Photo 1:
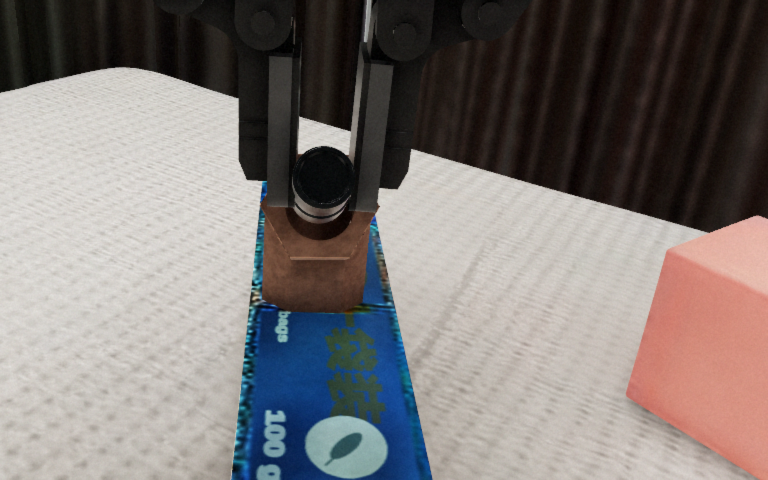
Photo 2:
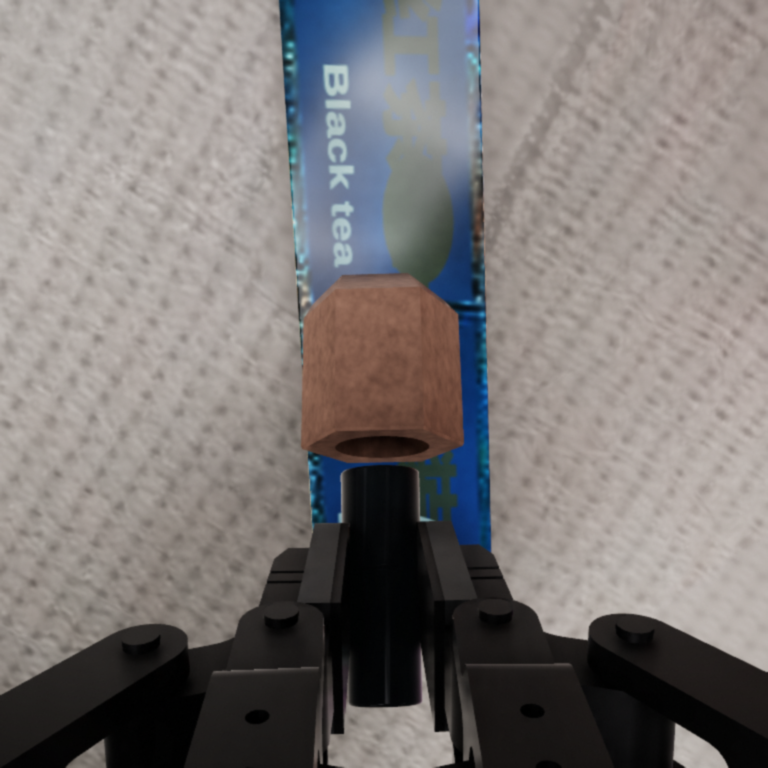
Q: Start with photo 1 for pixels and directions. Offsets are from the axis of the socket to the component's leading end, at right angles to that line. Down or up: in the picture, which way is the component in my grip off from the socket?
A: up
